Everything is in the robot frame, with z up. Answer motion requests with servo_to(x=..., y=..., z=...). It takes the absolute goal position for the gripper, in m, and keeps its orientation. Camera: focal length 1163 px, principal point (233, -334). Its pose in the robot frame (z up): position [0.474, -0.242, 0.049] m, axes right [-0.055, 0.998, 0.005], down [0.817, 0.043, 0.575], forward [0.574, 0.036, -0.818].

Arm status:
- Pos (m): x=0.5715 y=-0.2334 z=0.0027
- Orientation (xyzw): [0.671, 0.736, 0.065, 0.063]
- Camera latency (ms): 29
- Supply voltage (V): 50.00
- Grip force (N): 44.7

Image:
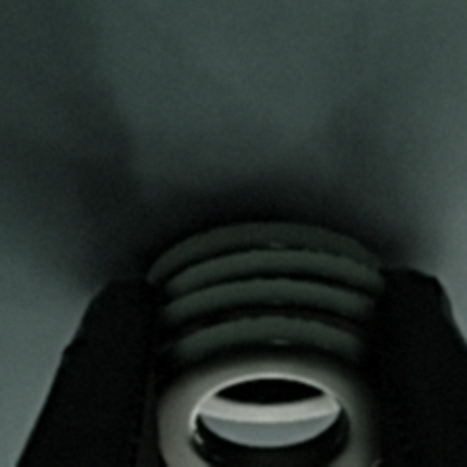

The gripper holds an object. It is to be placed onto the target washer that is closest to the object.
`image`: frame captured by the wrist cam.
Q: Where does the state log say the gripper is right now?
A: x=0.5715 y=-0.2334 z=0.0027
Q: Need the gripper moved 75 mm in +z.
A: servo_to(x=0.5715, y=-0.2334, z=0.0777)
